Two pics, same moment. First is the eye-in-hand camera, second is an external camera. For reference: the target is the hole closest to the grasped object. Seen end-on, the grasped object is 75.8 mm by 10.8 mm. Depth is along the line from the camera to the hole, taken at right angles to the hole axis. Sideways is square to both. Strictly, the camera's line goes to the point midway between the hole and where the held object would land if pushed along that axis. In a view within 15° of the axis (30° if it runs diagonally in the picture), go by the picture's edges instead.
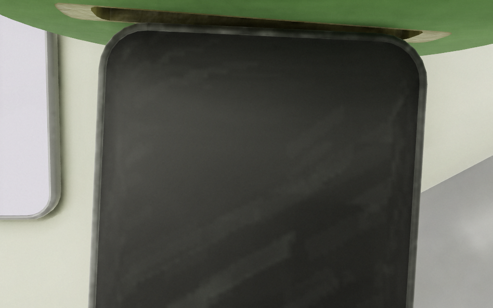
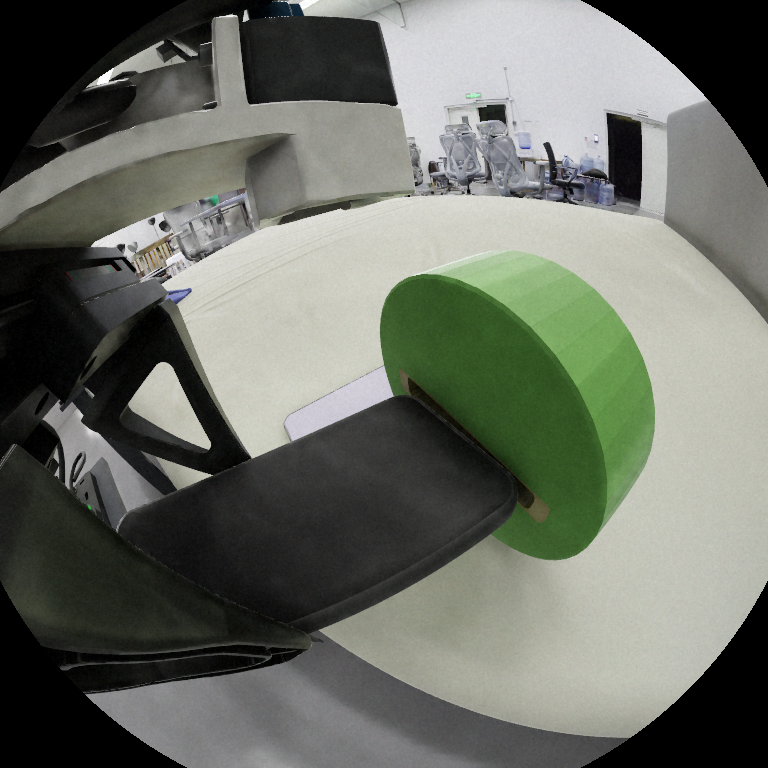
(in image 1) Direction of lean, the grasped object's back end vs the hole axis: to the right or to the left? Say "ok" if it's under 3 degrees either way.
ok
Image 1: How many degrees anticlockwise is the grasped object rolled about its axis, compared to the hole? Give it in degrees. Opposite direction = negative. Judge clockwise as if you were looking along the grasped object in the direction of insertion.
9
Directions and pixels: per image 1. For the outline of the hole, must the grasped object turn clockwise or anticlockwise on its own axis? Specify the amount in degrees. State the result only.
Clockwise, 9 degrees
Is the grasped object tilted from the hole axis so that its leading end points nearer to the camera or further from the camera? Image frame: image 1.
Further
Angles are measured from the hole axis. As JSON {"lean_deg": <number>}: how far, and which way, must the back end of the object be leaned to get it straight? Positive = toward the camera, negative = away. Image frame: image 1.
{"lean_deg": -4}
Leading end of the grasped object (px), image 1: [263, 30]
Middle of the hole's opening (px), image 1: [263, 25]
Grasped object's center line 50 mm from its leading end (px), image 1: [252, 240]
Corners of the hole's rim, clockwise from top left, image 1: [86, 6], [427, 31], [401, 41], [100, 19]
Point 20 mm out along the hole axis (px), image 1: [259, 110]
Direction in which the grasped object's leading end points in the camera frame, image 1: [0.05, -1.00, -0.02]
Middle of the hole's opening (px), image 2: [462, 436]
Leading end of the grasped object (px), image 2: [460, 438]
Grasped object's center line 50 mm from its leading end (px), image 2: [343, 500]
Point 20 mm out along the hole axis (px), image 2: [420, 463]
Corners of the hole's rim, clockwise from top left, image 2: [406, 375], [536, 497], [527, 511], [409, 393]
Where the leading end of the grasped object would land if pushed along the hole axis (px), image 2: [462, 436]
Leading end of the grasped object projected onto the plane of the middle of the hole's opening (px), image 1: [264, 25]
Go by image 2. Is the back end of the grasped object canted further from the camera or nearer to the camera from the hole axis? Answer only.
Nearer
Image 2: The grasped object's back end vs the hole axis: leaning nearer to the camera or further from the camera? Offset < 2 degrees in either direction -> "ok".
Nearer
